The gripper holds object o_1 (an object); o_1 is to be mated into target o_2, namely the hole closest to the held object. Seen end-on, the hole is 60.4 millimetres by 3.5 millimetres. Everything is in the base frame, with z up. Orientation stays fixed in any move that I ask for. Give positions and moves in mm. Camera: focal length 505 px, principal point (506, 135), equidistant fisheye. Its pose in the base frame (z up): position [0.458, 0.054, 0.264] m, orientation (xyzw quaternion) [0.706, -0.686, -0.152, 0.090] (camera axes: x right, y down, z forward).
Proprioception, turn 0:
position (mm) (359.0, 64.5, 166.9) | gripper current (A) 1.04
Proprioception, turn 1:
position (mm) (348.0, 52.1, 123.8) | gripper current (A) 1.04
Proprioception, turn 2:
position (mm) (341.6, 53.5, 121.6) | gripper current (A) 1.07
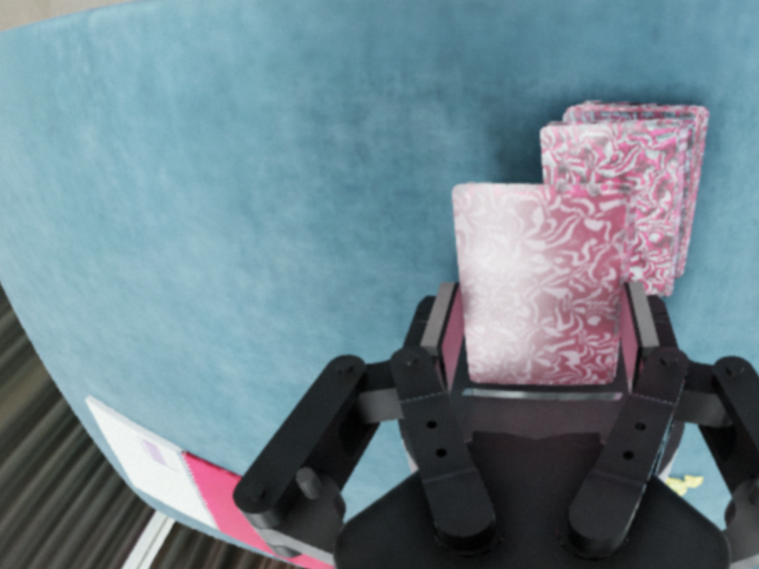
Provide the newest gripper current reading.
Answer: 1.07 A
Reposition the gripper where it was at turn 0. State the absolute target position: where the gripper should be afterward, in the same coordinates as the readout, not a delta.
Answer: (359.0, 64.5, 166.9)
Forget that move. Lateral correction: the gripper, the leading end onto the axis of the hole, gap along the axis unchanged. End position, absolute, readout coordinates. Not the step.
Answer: (341.6, 53.4, 125.1)
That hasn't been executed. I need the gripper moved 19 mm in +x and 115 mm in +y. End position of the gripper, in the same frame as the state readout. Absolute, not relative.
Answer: (360.6, 168.5, 121.6)
